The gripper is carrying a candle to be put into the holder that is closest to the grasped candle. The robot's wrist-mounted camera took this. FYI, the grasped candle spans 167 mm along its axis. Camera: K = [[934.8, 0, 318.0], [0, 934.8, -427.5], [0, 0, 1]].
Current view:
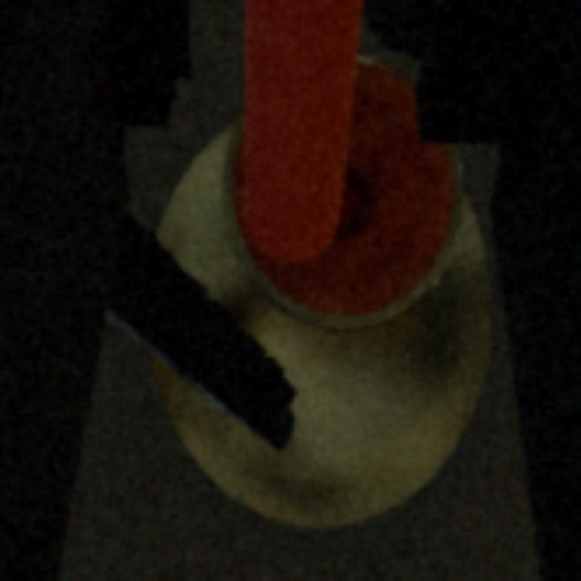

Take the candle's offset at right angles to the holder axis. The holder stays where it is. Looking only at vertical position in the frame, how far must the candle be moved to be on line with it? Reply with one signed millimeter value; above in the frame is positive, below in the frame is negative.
+9.9 mm

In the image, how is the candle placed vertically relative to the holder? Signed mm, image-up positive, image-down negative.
-9.9 mm

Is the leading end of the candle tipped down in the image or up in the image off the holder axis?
down

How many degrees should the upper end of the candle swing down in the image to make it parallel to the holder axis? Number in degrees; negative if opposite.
11
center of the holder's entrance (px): (342, 177)
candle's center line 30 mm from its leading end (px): (300, 64)
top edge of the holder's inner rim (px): (341, 64)
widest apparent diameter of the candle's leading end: 107 px
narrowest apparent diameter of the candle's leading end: 97 px
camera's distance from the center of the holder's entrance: 16.2 cm
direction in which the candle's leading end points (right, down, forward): [-0.04, 0.85, 0.52]
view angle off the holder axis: 15°
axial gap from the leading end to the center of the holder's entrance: 24.4 mm
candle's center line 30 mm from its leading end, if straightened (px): (300, 126)
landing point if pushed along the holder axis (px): (287, 259)
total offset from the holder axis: 12.6 mm
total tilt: 11°
